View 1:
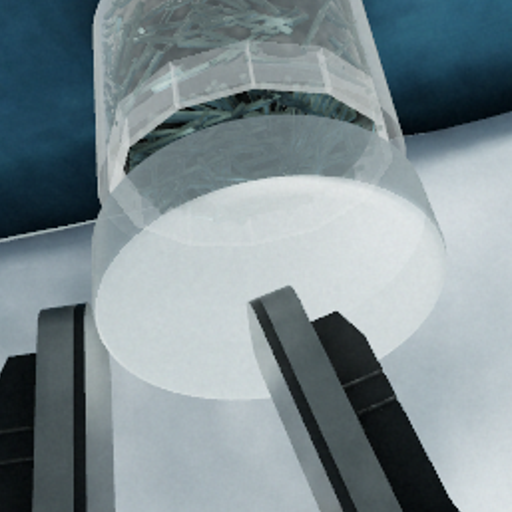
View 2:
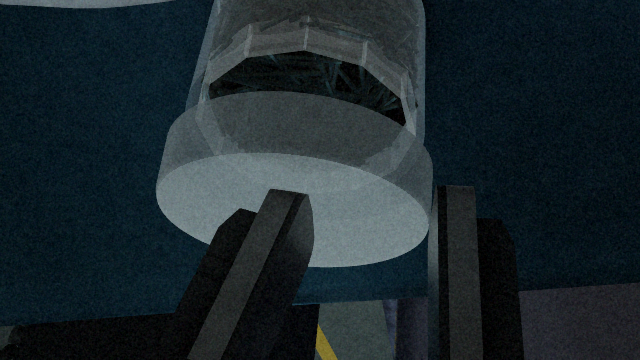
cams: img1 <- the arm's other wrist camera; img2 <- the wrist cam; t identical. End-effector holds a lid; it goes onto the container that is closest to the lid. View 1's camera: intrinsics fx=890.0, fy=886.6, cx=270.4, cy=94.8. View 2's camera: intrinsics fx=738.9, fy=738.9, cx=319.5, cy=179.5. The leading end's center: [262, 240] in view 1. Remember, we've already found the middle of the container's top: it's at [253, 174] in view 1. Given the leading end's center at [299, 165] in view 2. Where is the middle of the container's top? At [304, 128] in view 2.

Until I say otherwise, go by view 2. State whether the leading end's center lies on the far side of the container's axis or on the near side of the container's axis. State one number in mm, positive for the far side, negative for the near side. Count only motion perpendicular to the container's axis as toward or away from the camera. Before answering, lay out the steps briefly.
View 2: leading end at [299, 165], container at [304, 128]
View 1: leading end at [262, 240], container at [253, 174]
Let g be the gap along the axis, d the offset away from view 2's camera, and s the offset to the right in view 2
s ≈ -0.1 mm
In view 2 it looks 7.7 mm out along the axis: 0.76 g + 0.65 d = 7.7
In view 1 it looks 10.8 mm out along the axis: 0.83 g - 0.55 d - 0.1 s = 10.8
Solving: g = 11.7 mm, d = -1.9 mm
Answer: -1.9
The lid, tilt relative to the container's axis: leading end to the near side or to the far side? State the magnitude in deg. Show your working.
If it were straight, the lid would be seen about 52° from end-on
It's seen about 63° from end-on
Its tail end leans 63 - 52 = 11° to the far side, so its leading end points to the near side
Answer: 11 deg to the near side
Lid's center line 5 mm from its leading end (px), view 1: [267, 265]
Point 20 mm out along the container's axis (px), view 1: [271, 281]
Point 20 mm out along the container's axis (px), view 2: [294, 203]
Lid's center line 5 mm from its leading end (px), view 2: [296, 187]
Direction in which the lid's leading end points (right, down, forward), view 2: [0.10, -0.89, 0.45]
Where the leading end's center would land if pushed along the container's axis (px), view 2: [305, 122]
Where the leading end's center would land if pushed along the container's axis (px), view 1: [253, 180]
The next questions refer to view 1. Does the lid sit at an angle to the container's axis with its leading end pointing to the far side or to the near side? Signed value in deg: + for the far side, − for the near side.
10
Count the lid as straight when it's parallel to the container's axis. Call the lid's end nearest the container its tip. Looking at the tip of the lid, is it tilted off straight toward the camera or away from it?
Away
